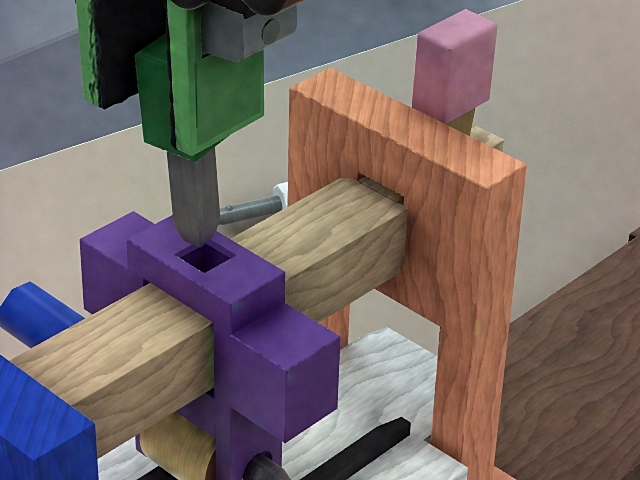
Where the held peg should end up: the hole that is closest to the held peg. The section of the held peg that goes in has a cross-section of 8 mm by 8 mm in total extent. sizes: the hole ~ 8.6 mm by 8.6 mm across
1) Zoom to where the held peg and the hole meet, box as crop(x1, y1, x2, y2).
crop(110, 140, 280, 310)
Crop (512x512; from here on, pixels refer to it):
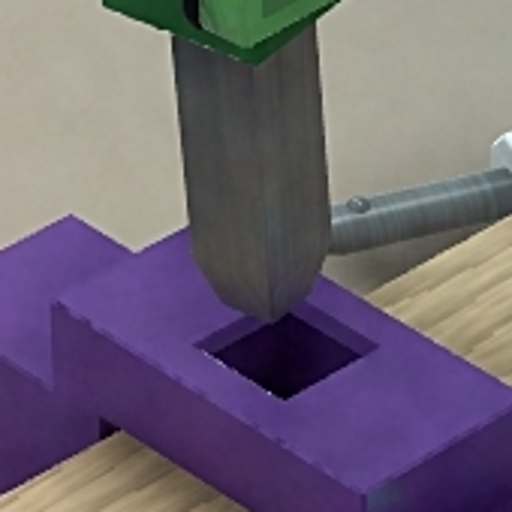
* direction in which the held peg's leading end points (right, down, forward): [0.03, 0.80, 0.60]
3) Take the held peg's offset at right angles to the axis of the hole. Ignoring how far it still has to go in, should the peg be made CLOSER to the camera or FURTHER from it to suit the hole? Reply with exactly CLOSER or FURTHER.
FURTHER
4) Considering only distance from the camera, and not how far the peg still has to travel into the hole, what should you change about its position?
Move it farther from the camera
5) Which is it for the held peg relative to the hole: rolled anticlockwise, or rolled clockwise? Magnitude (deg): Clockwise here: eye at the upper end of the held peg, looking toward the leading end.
anticlockwise, 9°
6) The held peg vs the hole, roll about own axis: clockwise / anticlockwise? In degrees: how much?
anticlockwise, 9°
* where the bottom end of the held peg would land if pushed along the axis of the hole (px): (268, 357)
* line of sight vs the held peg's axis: 53°
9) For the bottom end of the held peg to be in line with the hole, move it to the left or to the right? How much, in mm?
right, 1.5 mm
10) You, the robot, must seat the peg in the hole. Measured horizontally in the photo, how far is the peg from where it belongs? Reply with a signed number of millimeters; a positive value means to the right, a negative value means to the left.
-1.5 mm
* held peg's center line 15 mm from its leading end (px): (253, 141)
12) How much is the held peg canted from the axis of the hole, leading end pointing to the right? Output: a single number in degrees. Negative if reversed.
3
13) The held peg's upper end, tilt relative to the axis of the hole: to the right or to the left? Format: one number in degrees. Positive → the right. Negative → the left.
-3
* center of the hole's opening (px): (286, 345)
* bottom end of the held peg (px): (266, 300)
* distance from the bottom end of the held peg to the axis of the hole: 2.1 mm
